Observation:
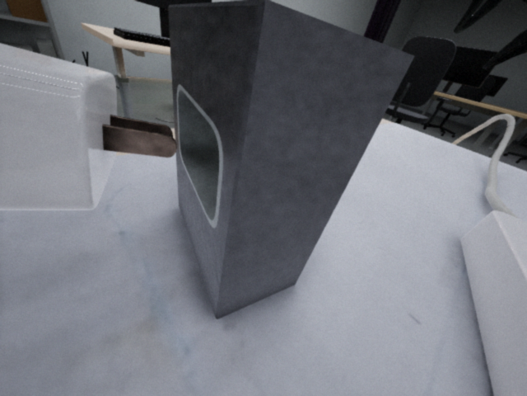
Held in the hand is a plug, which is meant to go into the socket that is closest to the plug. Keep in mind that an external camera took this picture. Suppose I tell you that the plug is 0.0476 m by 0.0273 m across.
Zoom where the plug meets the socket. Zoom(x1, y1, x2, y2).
zoom(0, 0, 310, 310)
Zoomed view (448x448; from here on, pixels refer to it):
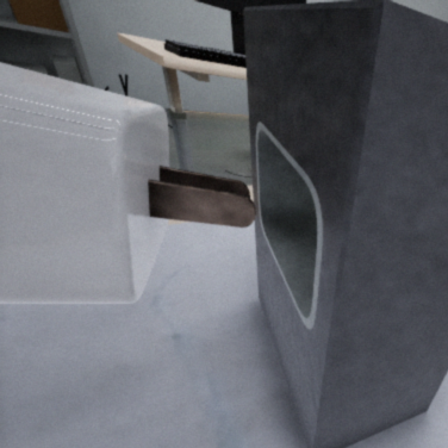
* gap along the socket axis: 6.2 mm
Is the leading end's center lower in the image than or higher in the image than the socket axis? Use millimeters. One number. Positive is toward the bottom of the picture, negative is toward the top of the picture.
-2.7
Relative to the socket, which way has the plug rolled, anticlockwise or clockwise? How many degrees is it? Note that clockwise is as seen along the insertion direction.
anticlockwise, 8°
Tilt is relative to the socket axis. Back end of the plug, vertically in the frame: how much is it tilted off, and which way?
10°, up
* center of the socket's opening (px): [280, 216]
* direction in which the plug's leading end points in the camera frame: [0.86, 0.03, 0.50]
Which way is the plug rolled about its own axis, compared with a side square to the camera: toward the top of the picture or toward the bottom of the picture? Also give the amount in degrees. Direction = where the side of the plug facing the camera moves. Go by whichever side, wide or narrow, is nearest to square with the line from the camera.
down, 15°
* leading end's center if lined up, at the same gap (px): [252, 217]
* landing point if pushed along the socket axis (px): [281, 204]
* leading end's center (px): [252, 204]
